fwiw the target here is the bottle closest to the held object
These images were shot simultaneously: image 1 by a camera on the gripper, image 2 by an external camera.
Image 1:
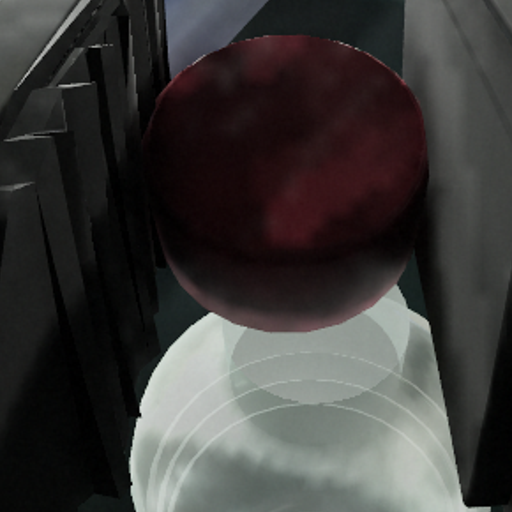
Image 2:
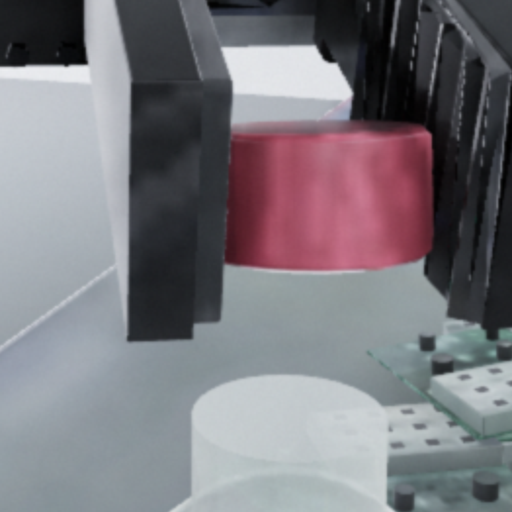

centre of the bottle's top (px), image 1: [316, 319]
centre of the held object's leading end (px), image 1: [288, 220]
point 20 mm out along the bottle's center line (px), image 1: [317, 205]
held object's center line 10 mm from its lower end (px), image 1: [286, 159]
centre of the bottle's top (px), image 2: [289, 414]
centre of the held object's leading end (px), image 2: [316, 253]
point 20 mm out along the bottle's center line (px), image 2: [292, 242]
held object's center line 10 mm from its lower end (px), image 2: [315, 162]
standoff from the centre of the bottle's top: 18.4 mm
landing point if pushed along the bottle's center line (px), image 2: [313, 411]
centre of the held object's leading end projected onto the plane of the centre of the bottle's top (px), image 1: [291, 323]
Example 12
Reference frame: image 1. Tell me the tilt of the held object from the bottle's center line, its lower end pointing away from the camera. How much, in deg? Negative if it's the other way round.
8
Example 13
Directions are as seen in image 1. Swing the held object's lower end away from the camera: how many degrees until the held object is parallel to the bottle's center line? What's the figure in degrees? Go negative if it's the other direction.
-8
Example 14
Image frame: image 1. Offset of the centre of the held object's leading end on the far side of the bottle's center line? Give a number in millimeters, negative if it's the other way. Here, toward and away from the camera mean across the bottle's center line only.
-0.5
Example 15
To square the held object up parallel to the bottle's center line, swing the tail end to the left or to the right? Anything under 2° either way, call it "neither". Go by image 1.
neither
